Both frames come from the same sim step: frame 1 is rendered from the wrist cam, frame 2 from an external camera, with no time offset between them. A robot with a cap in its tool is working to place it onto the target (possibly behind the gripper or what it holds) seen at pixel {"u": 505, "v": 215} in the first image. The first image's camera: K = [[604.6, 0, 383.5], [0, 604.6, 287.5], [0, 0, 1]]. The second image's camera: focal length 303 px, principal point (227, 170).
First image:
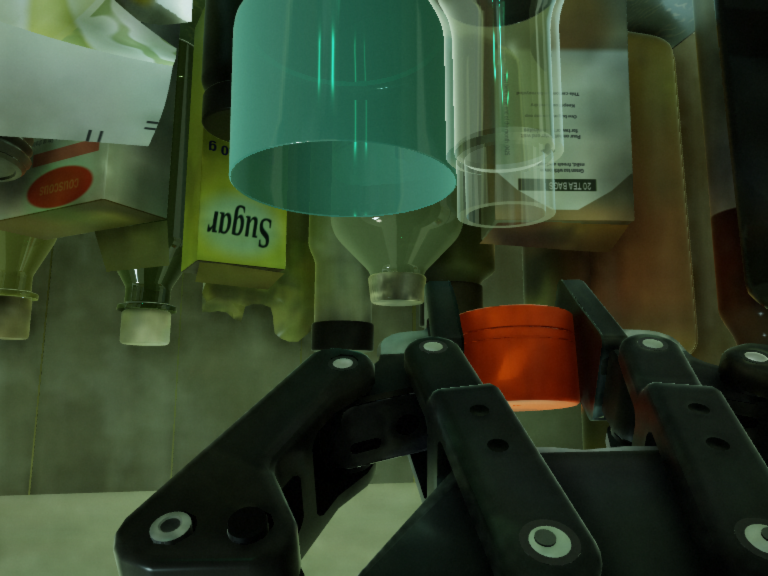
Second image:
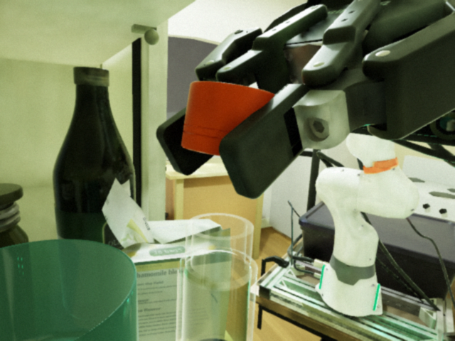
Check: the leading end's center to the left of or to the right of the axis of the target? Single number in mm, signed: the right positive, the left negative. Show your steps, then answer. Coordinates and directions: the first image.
Leading end at (509, 319), target at (505, 215)
Gap along the axis ≈ 28.2 mm
Pushed straight on, it lands at (506, 215)
Its miss has a component of 1.1 px to the right
Scale that way ≈ 3.79 px/mm
Offset = 1.1 / 3.79 = 0.3 mm
Final answer: 0.3
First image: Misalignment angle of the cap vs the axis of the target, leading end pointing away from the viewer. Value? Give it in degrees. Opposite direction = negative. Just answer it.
7
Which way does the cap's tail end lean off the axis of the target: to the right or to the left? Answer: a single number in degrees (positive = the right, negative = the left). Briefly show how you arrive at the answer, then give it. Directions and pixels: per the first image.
Leading end at (509, 319)
20 mm back along its center line: (515, 396)
If it were straight, that would be at (512, 397)
The difference has a component of 3.1 px to the right
At about 4.02 px/mm, that's 3.1 / 4.02 = 0.8 mm
Its tail end leans asin(0.8 / 20) = 2° that way, so its leading end points to the left
Final answer: 2
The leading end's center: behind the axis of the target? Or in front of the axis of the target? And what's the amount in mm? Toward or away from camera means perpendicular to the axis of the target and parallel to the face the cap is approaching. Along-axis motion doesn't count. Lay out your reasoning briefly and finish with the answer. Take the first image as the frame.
The first image: leading end at (509, 319), target at (505, 215)
The second image: leading end at (224, 152), target at (219, 225)
Let g be the gap along the axis, d the offset away from the first image's camera, and s the offset to the right in the first image
s ≈ 0.3 mm
In the first image it looks 27.0 mm out along the axis: 0.96 g + 0.27 d = 27.0
In the second image it looks 0.4 mm across the axis (right is positive): -0.6 d + 0.8 s = 0.4
Solving: g = 28.2 mm, d = -0.3 mm
Final answer: In front, 0.3 mm
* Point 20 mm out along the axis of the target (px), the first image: (507, 288)
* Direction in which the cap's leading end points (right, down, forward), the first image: [-0.01, -0.96, 0.28]
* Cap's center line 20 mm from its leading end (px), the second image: (233, 97)
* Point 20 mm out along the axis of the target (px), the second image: (222, 174)
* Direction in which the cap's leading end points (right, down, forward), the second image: [-0.16, 0.98, 0.14]
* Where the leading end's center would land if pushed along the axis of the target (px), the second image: (220, 225)
